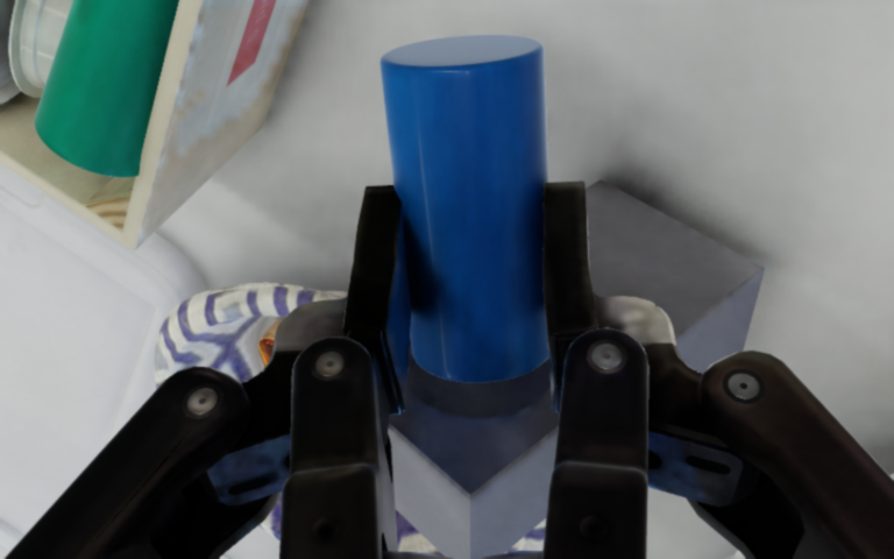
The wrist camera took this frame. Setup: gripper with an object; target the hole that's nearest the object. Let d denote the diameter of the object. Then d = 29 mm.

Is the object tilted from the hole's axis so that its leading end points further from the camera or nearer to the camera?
Nearer
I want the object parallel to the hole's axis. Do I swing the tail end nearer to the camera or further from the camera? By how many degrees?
Nearer, 16 degrees
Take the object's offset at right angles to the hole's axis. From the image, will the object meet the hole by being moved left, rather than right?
Yes
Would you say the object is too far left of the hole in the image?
No
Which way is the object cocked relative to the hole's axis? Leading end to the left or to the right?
Right
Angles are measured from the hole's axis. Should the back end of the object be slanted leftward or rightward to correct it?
It should be slanted rightward.
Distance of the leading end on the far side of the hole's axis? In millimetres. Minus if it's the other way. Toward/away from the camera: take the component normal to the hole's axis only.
-3
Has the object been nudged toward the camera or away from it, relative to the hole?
Toward it
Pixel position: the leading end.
(483, 347)
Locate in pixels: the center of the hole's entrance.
(478, 356)
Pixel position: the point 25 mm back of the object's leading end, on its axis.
(474, 233)
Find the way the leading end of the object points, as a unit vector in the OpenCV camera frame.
[0.08, 0.91, 0.41]
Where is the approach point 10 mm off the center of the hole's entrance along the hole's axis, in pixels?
(478, 321)
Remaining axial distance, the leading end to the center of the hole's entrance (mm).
6 mm
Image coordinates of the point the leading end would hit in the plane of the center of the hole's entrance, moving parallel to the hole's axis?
(483, 367)
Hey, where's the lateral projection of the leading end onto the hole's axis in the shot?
(478, 336)
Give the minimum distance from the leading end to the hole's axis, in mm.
3 mm
